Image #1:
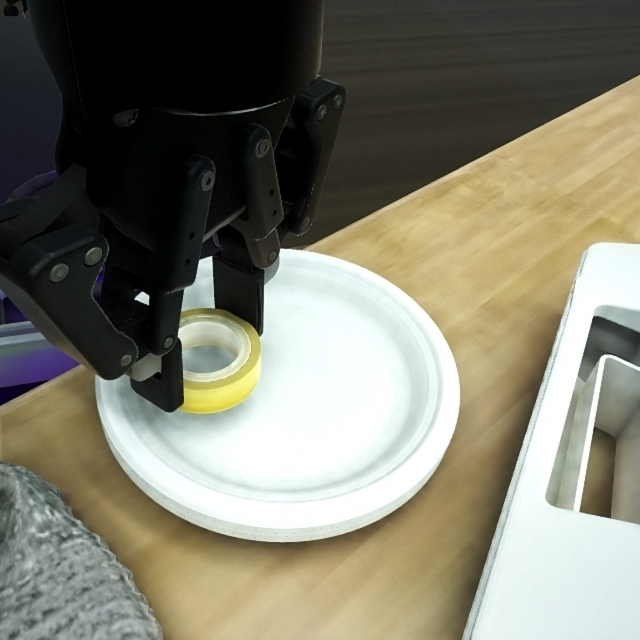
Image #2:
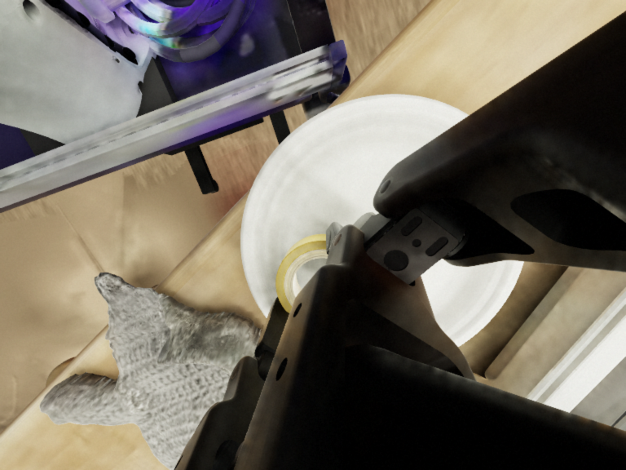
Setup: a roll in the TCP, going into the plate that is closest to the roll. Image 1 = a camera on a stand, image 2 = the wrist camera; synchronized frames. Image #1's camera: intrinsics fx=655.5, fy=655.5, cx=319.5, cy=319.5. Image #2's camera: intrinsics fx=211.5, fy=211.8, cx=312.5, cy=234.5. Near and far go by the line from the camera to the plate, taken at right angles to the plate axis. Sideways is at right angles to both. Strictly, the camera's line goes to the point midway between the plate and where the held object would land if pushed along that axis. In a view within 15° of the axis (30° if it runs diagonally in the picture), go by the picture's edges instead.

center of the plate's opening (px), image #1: [283, 357]
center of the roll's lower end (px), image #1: [205, 370]
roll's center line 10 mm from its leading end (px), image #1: [204, 354]
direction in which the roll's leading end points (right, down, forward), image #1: [-0.09, 0.72, 0.69]
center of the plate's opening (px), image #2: [382, 254]
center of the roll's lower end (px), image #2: [322, 274]
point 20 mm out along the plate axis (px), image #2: [395, 268]
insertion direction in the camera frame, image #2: [0.03, -0.22, 0.97]
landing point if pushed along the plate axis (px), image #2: [322, 273]
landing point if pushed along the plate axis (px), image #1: [205, 372]

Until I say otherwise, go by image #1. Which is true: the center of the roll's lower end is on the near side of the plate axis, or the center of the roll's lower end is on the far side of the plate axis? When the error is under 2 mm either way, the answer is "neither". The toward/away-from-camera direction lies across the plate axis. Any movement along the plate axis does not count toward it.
near side

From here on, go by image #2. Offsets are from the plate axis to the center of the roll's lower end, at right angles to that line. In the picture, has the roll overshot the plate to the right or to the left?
It has overshot to the left.

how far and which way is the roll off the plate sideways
34 mm left
